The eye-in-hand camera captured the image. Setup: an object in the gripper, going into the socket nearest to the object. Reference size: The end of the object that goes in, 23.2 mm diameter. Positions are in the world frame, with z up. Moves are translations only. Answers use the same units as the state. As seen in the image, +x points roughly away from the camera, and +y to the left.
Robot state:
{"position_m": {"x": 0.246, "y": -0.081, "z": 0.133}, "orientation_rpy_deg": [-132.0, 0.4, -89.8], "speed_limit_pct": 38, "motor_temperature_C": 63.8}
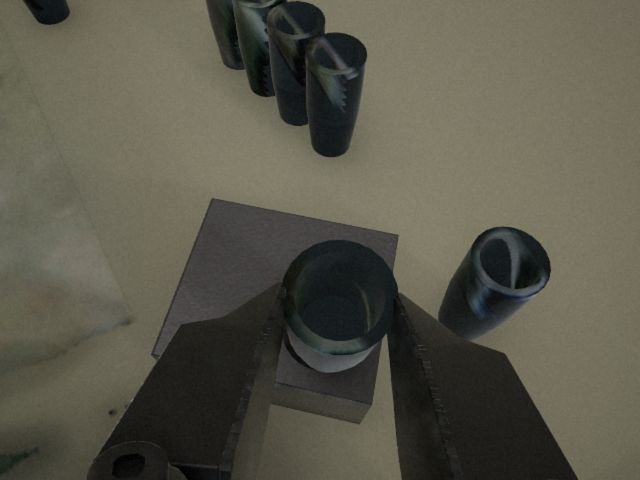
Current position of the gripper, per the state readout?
{"x": 0.246, "y": -0.081, "z": 0.133}
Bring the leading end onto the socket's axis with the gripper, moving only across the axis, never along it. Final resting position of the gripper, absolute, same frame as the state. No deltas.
{"x": 0.250, "y": -0.079, "z": 0.133}
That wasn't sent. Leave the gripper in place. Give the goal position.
{"x": 0.246, "y": -0.081, "z": 0.133}
